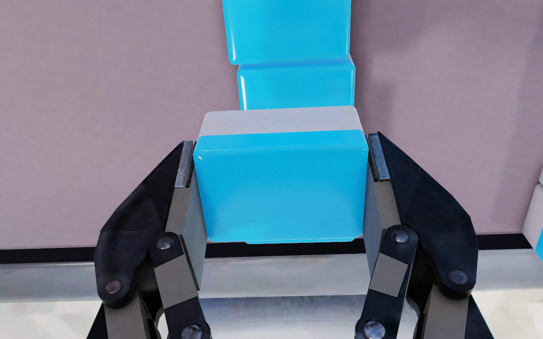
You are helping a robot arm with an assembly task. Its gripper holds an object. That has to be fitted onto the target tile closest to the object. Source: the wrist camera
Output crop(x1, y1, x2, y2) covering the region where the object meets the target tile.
crop(120, 0, 360, 240)
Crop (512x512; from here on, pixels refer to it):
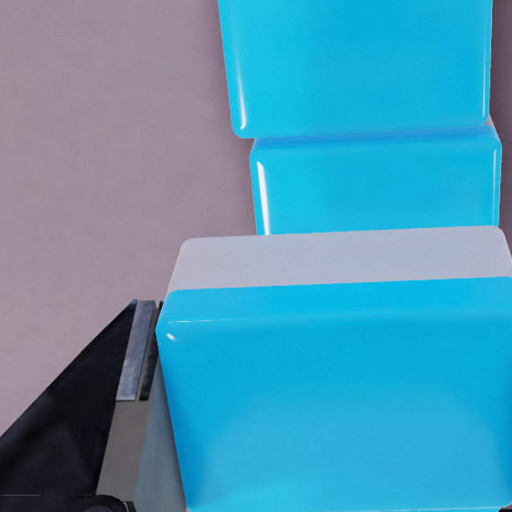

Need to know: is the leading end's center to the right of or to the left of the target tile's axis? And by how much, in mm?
6.0 mm left

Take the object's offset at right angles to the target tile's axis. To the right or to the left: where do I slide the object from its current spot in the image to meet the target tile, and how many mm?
To the right, 6.0 mm

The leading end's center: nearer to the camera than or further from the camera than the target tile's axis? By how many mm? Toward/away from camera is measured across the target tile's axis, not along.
2.4 mm nearer

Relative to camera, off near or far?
Near

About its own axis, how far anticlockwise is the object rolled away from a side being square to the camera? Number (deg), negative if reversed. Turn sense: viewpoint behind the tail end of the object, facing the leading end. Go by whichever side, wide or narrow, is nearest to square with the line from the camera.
2

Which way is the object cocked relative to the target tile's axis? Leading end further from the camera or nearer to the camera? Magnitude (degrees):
2 degrees nearer

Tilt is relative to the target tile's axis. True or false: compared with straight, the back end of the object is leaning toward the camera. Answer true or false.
false

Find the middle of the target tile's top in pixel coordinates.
(376,228)

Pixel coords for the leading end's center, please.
(345,326)

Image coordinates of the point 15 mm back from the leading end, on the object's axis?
(345,377)

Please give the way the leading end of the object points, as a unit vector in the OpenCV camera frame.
[0.02, -0.55, 0.83]

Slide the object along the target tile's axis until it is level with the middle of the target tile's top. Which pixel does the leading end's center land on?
(348,218)
